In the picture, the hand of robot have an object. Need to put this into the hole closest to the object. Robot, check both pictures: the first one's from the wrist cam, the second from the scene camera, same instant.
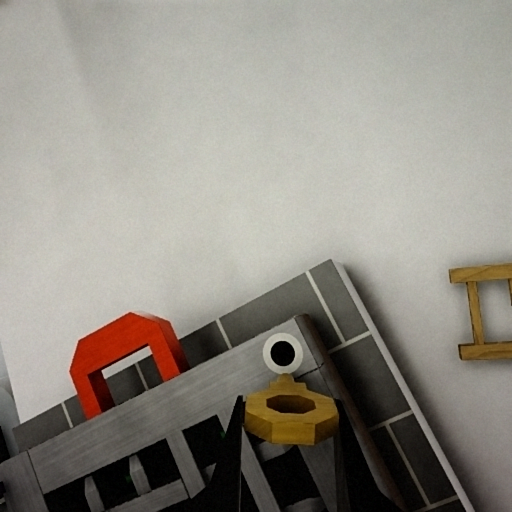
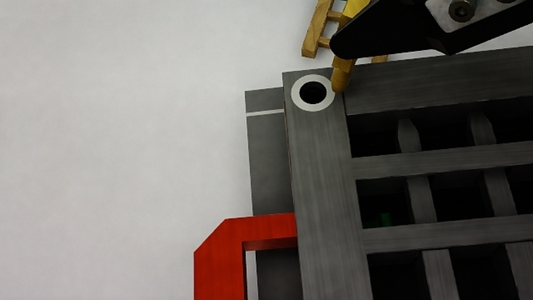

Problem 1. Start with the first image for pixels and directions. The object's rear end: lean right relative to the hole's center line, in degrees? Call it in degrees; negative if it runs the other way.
16
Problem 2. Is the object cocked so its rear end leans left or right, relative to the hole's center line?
right
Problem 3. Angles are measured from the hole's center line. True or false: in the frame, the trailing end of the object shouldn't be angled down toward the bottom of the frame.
True
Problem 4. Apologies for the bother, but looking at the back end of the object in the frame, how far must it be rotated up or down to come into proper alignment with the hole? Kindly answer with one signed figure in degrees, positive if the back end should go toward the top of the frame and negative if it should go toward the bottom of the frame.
+7°
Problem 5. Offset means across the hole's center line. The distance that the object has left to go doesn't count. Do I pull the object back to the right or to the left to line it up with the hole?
left
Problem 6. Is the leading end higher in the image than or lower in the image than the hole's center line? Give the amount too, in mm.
8.0 mm lower
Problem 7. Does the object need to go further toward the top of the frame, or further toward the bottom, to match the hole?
Further toward the top
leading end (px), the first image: (284, 377)
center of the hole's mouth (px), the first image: (282, 353)
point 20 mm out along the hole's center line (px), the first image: (268, 362)
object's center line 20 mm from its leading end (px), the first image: (288, 398)
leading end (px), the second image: (337, 90)
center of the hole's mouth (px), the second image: (313, 92)
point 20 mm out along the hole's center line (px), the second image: (311, 57)
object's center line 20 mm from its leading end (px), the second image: (351, 43)
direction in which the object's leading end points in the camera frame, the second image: [-0.13, 0.63, 0.76]
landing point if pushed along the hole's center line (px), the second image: (336, 95)
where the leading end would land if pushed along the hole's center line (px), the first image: (287, 376)
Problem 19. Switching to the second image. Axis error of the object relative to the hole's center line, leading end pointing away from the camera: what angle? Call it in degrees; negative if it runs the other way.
-13
